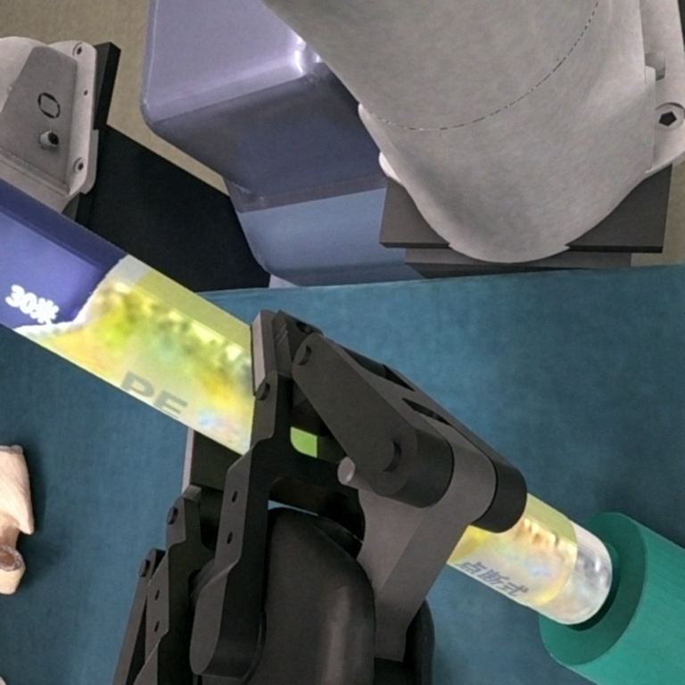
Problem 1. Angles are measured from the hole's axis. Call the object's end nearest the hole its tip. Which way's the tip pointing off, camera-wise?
Away from the camera.
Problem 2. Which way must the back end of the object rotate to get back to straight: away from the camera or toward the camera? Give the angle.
Away from the camera, 12°
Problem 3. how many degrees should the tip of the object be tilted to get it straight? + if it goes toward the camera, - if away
+12°
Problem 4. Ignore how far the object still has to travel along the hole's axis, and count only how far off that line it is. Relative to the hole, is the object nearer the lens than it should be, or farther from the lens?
Nearer
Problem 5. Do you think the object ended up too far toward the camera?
Yes
